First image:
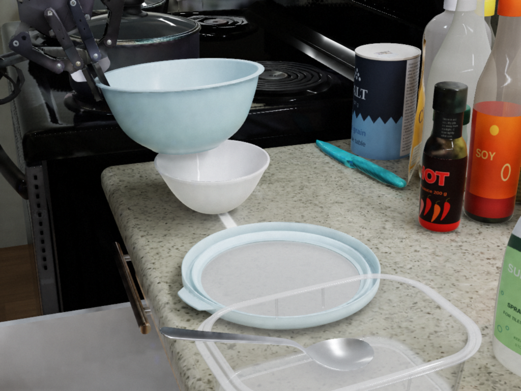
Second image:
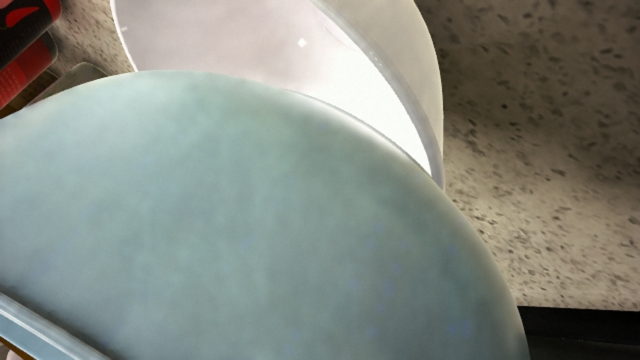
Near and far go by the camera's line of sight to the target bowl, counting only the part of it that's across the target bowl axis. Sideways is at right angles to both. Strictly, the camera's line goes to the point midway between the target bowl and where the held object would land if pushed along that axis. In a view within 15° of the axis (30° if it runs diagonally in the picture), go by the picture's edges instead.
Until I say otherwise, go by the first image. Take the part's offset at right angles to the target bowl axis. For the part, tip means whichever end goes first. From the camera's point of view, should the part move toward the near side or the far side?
Toward the near side.
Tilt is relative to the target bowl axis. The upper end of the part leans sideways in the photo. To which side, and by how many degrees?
Left, 3.0°
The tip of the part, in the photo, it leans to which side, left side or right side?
right
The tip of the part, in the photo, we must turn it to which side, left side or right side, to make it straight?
left
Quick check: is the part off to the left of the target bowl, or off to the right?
It's off to the left.
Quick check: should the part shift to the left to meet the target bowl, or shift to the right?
It should shift to the right.
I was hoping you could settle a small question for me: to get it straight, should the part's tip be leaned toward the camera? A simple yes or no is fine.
No
